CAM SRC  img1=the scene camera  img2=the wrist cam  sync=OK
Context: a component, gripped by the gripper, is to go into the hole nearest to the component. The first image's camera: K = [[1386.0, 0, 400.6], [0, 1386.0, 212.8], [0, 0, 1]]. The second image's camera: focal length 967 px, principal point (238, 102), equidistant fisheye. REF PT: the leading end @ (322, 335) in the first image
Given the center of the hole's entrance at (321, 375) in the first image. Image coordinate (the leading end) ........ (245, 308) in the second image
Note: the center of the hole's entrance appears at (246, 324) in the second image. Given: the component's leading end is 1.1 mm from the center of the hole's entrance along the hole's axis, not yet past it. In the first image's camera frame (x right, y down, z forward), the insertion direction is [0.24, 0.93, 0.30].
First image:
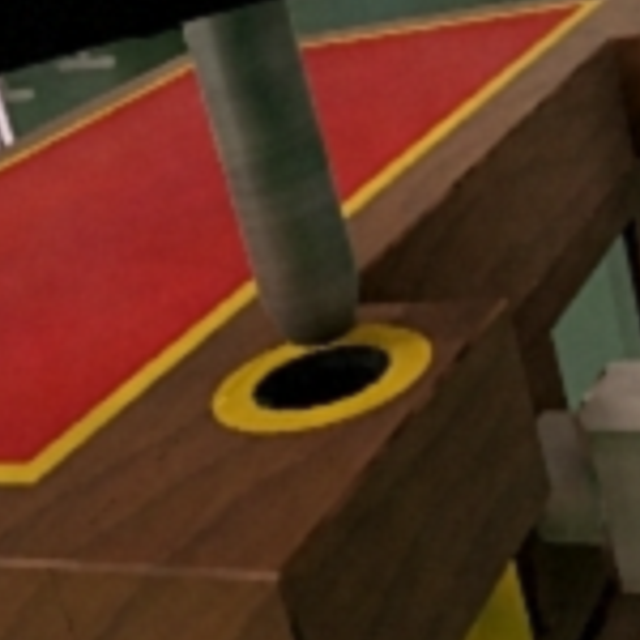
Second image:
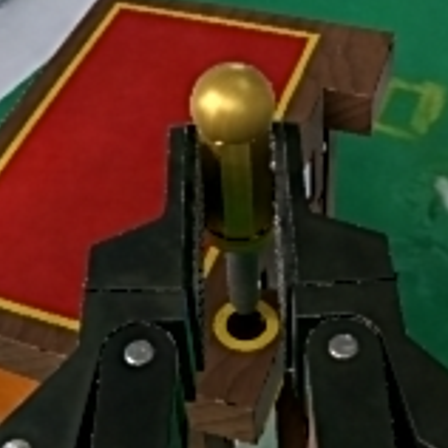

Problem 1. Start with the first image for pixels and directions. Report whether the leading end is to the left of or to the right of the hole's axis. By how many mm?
0.7 mm right
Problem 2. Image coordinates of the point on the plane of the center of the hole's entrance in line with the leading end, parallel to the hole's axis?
(327, 352)
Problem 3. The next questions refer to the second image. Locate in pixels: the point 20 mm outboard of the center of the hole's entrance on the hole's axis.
(241, 259)
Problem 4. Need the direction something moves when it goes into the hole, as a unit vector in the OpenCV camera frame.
[0.05, 0.76, 0.64]
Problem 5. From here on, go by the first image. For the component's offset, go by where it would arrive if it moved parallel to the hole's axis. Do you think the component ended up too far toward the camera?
No
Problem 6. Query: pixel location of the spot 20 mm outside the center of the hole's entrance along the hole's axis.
(226, 42)
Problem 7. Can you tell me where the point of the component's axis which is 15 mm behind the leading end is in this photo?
(257, 95)
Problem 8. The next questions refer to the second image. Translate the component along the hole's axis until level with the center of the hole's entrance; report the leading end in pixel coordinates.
(245, 311)
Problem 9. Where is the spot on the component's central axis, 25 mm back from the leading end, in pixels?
(240, 223)
